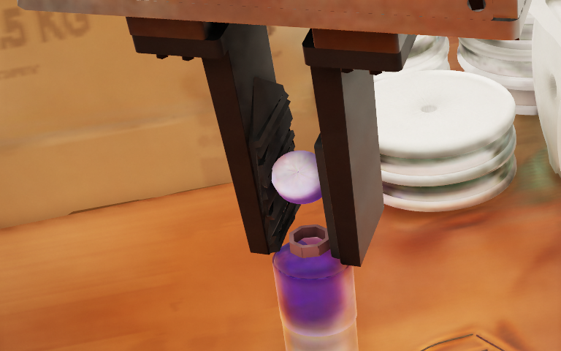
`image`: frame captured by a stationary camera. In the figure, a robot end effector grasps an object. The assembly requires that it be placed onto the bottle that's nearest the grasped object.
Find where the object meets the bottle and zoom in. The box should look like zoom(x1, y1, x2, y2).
zoom(220, 120, 380, 280)
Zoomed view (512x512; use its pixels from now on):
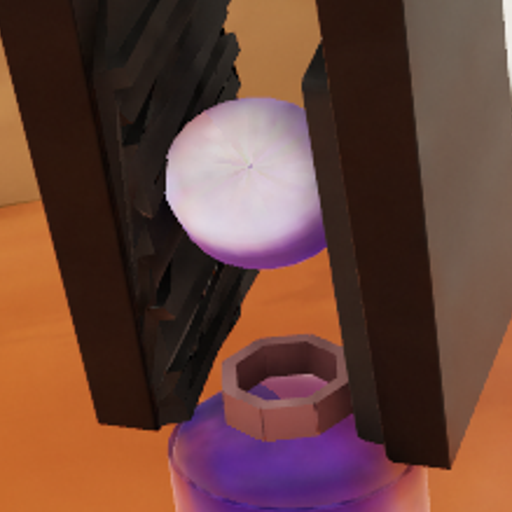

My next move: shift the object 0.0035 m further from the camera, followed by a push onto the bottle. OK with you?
Not yet. That move goes the wrong way. Tilt the object's back end 11° to the right and 31° further from the camera, pivoting on its bottom. Move the object 0.0035 m nearer to the camera. Then push it straight on.
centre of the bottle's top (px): (286, 370)
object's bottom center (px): (268, 199)
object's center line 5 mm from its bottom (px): (256, 176)
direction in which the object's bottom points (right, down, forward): [0.26, 0.45, 0.86]
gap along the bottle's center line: 0.0175 m
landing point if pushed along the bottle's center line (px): (285, 351)
